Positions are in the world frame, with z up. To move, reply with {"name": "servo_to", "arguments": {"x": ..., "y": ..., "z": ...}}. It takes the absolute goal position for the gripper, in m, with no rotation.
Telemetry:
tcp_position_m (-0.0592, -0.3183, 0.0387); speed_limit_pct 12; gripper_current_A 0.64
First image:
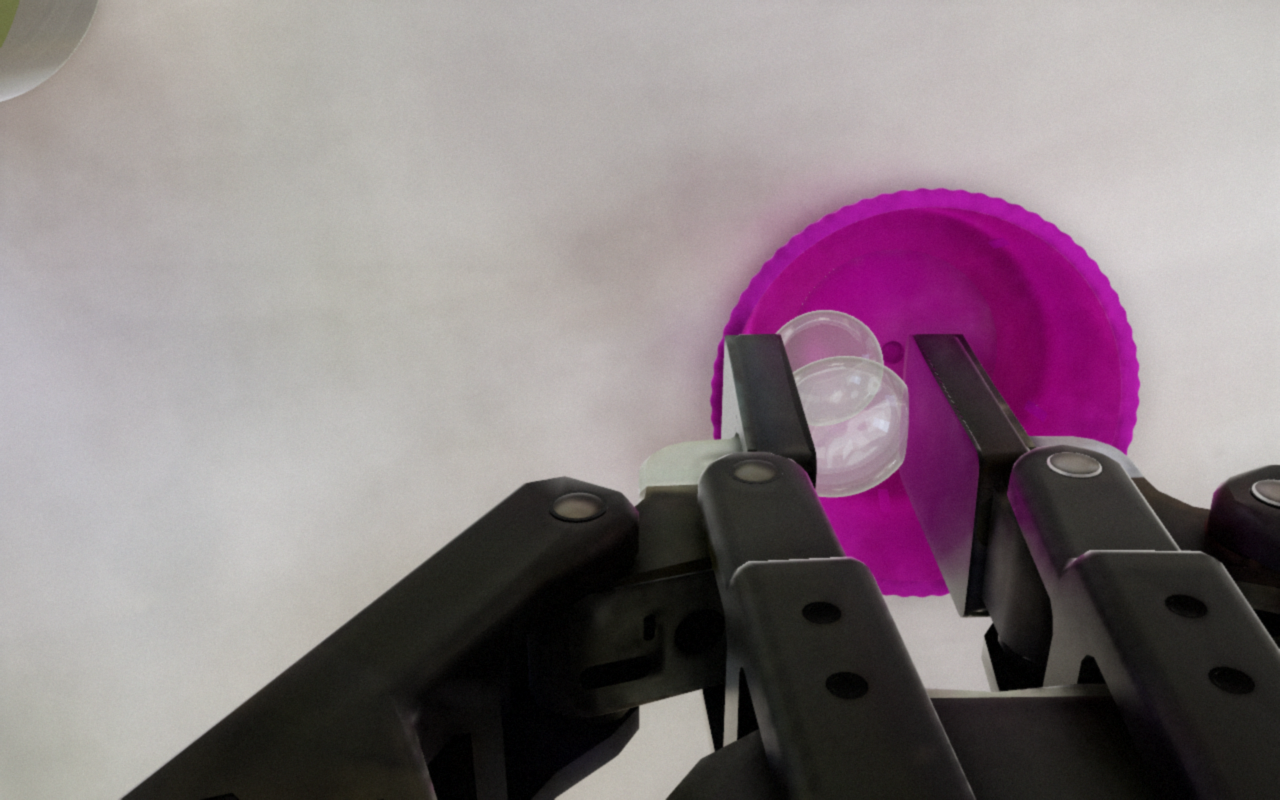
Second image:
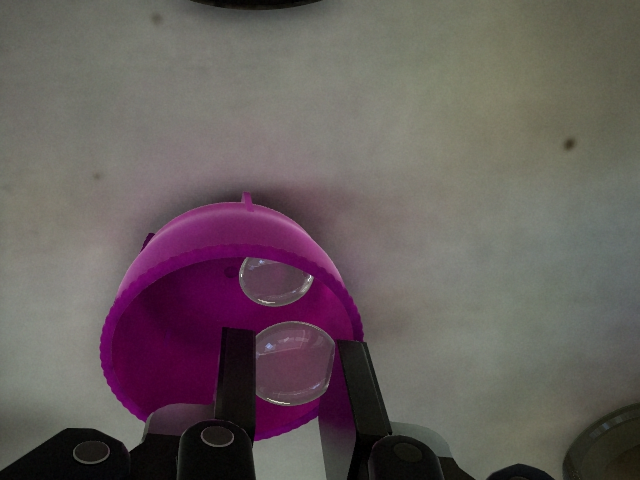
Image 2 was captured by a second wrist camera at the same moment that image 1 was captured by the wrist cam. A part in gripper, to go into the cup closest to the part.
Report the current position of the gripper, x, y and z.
(-0.0592, -0.3183, 0.0387)

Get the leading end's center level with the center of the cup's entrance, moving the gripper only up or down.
{"name": "servo_to", "arguments": {"x": -0.0592, "y": -0.3183, "z": 0.0369}}
